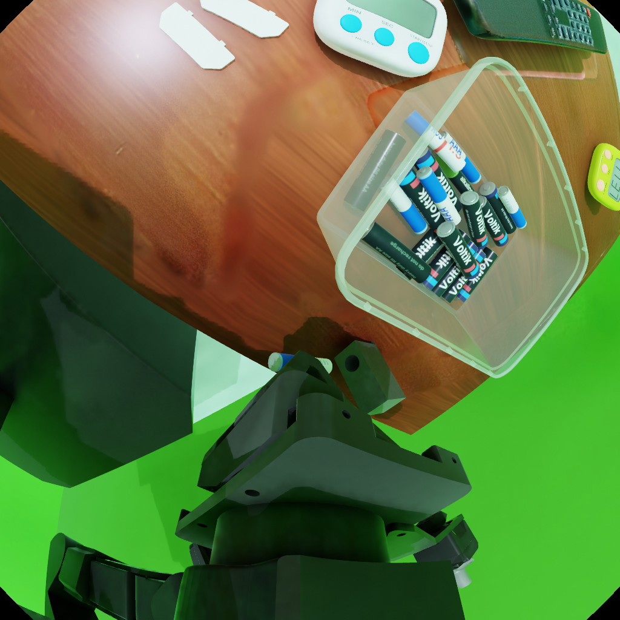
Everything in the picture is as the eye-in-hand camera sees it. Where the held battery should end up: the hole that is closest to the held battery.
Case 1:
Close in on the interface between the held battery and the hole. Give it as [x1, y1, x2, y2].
[290, 350, 390, 450]
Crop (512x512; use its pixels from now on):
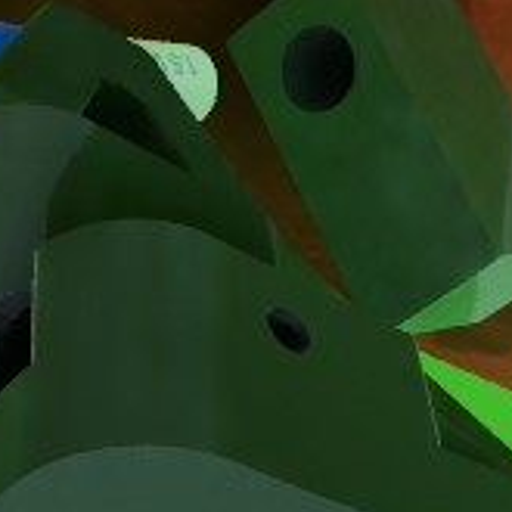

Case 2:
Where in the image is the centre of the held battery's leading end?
[187, 86]

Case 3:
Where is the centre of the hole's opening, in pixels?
[317, 68]

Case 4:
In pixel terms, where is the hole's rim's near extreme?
[354, 71]

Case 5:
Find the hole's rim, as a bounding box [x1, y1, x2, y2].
[281, 24, 354, 113]

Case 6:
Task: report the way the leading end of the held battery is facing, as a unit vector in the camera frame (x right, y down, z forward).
[0.68, 0.20, 0.70]

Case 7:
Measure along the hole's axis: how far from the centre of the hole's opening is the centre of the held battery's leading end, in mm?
31.4 mm

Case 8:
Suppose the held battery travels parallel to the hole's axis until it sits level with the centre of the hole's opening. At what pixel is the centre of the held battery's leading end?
[328, 97]

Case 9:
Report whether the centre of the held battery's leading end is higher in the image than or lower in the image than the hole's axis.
Lower

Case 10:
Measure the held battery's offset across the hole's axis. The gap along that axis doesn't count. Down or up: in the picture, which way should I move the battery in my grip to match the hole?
up

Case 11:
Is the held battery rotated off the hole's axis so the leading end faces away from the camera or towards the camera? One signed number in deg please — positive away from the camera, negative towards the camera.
0

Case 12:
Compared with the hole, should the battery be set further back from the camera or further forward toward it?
Further back
